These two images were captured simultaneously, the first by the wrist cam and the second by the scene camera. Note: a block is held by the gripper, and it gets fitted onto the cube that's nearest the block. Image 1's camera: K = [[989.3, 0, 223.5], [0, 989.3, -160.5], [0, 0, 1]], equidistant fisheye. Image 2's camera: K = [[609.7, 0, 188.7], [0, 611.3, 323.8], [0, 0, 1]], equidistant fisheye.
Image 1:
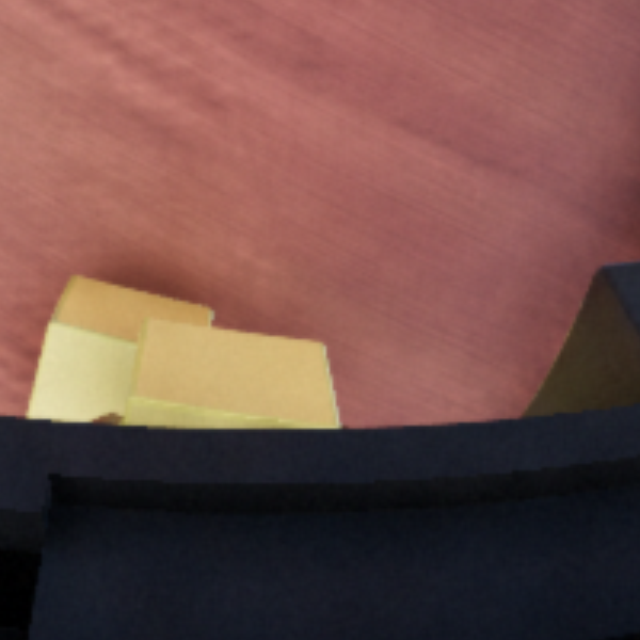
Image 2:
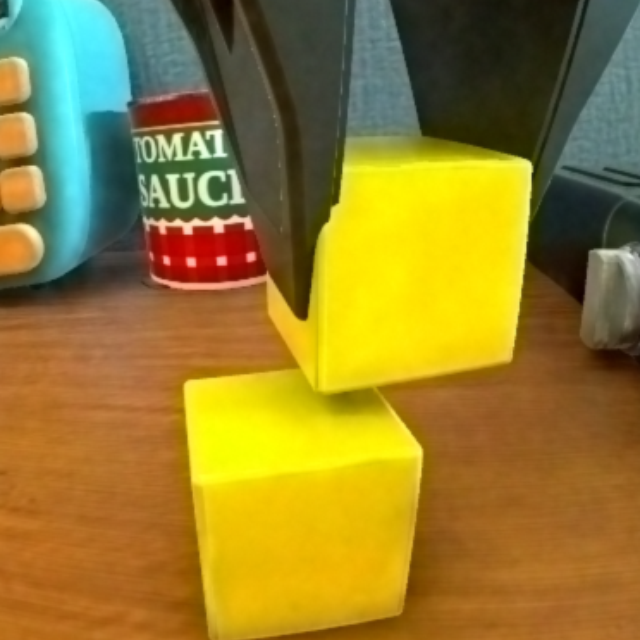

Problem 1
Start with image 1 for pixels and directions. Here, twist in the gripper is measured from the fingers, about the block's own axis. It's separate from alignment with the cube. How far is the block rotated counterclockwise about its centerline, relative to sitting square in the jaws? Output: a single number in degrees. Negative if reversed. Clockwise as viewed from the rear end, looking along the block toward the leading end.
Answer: -8
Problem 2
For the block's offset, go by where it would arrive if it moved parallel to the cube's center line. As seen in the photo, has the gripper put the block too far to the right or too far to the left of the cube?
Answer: It has put it too far to the right.
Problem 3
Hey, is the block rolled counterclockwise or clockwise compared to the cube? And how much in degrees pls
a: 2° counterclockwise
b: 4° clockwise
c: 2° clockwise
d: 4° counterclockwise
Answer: d
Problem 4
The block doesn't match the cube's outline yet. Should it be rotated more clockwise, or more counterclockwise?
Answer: It should be rotated more clockwise.
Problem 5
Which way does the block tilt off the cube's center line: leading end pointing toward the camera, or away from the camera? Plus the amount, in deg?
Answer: 5° toward
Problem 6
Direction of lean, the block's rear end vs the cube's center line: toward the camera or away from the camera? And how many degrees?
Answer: 5° away
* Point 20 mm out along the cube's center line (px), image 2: [283, 269]
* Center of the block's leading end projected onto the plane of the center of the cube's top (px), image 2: [381, 370]
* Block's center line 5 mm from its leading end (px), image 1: [218, 415]
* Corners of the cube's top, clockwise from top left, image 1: [47, 320], [212, 359], [174, 499], [15, 461]
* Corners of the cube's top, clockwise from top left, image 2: [180, 378], [357, 359], [428, 448], [190, 481]
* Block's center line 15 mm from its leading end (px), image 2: [385, 244]
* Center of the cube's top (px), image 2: [289, 410]
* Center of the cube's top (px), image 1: [111, 413]
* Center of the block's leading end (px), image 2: [381, 338]
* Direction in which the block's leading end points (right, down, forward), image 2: [0.08, 0.92, 0.39]
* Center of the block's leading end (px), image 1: [218, 401]
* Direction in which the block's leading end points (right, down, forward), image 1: [0.00, 0.06, 1.00]
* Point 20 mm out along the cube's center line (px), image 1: [99, 465]
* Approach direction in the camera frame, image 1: [-0.01, 0.14, 0.99]
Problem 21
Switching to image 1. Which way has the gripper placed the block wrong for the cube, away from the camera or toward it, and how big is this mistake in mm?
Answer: Toward the camera, 7.3 mm.
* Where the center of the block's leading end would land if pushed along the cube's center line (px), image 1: [218, 389]
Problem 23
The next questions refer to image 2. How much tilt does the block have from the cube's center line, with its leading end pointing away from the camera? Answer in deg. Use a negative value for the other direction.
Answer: 4
